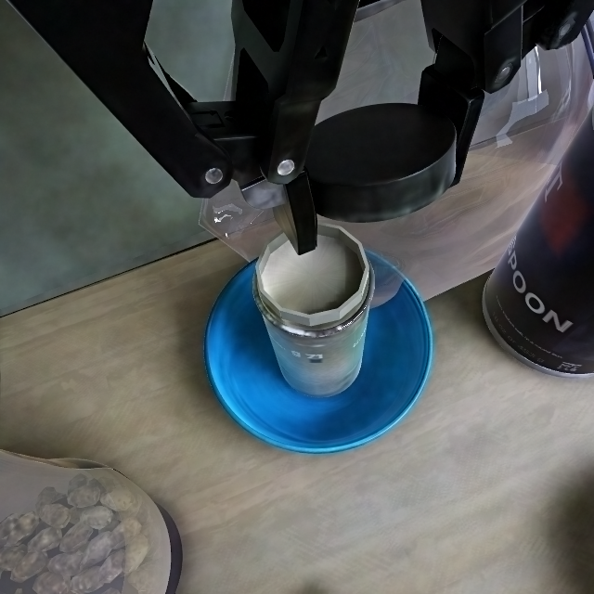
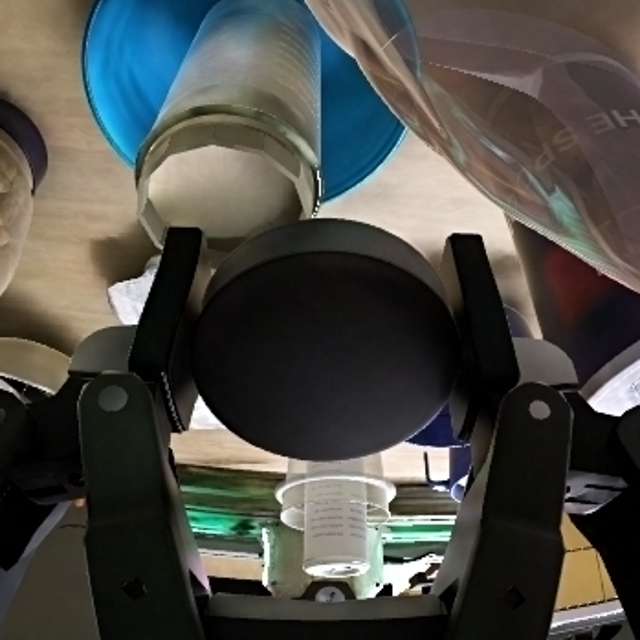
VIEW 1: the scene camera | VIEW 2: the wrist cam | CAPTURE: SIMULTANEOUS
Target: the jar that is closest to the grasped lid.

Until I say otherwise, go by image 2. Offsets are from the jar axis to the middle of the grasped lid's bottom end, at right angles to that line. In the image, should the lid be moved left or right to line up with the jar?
Left

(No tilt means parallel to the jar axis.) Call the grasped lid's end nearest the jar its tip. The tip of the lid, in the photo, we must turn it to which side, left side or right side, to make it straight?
left

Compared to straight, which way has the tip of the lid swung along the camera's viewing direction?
Away from the camera

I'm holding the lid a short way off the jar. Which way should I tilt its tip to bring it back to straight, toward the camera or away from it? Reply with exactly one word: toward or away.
toward

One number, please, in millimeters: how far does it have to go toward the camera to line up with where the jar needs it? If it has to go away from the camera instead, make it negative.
-3 mm

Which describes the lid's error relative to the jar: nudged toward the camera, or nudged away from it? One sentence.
It's nudged toward the camera.

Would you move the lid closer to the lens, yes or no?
No
